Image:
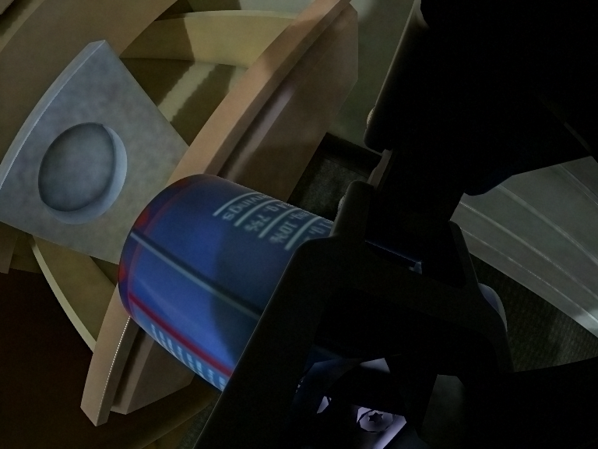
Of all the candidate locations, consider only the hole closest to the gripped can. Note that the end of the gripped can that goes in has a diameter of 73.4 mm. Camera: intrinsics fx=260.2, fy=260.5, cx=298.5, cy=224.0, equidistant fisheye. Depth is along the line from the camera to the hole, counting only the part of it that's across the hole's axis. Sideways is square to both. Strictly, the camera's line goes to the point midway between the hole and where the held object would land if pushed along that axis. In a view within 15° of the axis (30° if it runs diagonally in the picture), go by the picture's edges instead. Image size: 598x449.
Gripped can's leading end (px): [186, 255]
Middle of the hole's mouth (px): [85, 175]
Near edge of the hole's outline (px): [51, 143]
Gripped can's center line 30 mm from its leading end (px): [241, 287]
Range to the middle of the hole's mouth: 20.2 cm
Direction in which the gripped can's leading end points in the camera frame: [-0.88, -0.37, 0.29]
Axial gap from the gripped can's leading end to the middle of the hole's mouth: 113 mm
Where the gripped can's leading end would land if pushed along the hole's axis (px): [86, 174]
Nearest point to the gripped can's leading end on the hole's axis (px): [185, 256]

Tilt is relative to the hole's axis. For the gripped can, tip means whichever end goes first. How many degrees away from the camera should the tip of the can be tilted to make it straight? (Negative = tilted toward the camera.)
-2.6°

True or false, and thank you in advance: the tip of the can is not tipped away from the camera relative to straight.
False

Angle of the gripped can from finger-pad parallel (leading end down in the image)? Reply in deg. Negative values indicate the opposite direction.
0.6

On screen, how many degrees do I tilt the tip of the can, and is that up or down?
2.3°, up

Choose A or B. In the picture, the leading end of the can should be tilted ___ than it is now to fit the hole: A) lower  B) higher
B
